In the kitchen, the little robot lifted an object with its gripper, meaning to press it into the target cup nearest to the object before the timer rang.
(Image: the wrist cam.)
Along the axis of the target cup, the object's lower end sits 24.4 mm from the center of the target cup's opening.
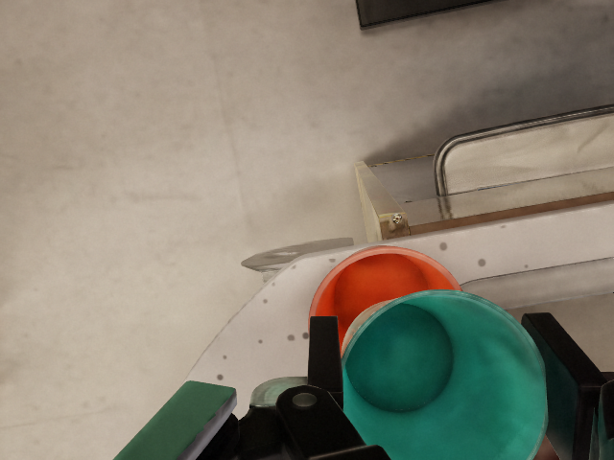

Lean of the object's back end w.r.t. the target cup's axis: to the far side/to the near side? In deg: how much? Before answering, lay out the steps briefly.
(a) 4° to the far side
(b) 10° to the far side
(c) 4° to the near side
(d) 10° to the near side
Leading end at [397, 356]
50 mm back along its center line: [428, 384]
If it were straight, that would be at [415, 424]
The difference has a component of 34.9 px to the near side
At about 3.82 px/mm, that's 34.9 / 3.82 = 9.1 mm
Its back end leans asin(9.1 / 50) = 10° that way, so its leading end points to the far side
Final answer: d

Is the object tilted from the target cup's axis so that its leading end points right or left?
Left

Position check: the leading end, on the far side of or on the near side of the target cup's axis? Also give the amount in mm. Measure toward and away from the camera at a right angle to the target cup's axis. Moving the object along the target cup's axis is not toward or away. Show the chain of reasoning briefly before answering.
Leading end at [397, 356], target cup at [389, 327]
Gap along the axis ≈ 24.4 mm
Pushed straight in, it lands at [391, 333]
Its miss has a component of 6.7 px to the far side
Scale that way ≈ 2.68 px/mm
Offset = 6.7 / 2.68 = 2.5 mm
Final answer: 2.5 mm to the far side

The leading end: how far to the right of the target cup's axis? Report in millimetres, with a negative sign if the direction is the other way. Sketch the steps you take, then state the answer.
Leading end at [397, 356], target cup at [389, 327]
Gap along the axis ≈ 24.4 mm
Pushed straight in, it lands at [391, 333]
Its miss has a component of 1.1 px right
Scale that way ≈ 2.79 px/mm
Offset = 1.1 / 2.79 = 0.4 mm
Final answer: 0.4

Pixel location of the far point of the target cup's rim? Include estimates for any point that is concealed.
[406, 396]

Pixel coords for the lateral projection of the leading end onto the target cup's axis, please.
[394, 349]

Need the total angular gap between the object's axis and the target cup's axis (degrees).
12
